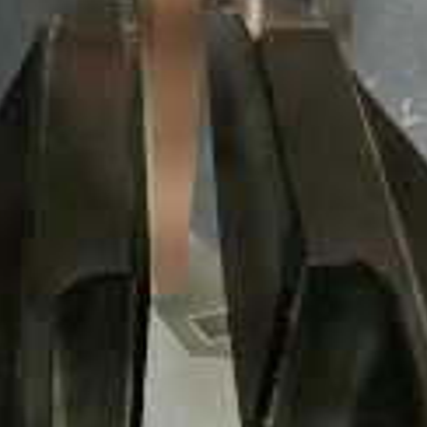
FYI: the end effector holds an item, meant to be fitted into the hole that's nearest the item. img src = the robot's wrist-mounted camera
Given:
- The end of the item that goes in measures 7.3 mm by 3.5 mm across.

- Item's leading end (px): (164, 291)
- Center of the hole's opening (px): (231, 321)
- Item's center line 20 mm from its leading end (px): (168, 156)
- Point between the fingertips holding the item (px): (171, 5)
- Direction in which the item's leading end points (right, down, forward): [-0.01, 0.97, 0.26]
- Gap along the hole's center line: 1.7 mm
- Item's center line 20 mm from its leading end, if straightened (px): (167, 156)
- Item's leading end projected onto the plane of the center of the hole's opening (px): (164, 301)
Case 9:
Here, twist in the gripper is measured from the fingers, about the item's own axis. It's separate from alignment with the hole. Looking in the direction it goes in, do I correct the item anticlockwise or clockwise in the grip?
clockwise
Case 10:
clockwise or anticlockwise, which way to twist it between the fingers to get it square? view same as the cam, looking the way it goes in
clockwise
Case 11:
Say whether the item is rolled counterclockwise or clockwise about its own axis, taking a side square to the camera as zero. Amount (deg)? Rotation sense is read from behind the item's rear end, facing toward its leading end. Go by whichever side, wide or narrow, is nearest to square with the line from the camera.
32° counterclockwise
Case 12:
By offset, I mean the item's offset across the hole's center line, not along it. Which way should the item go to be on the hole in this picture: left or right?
right
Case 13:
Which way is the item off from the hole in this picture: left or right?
left
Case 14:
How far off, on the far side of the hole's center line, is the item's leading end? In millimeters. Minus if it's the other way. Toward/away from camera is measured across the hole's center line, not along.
4.1
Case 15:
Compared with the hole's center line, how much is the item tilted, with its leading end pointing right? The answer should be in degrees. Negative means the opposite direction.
0
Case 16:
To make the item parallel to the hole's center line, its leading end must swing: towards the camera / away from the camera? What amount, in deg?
1° away
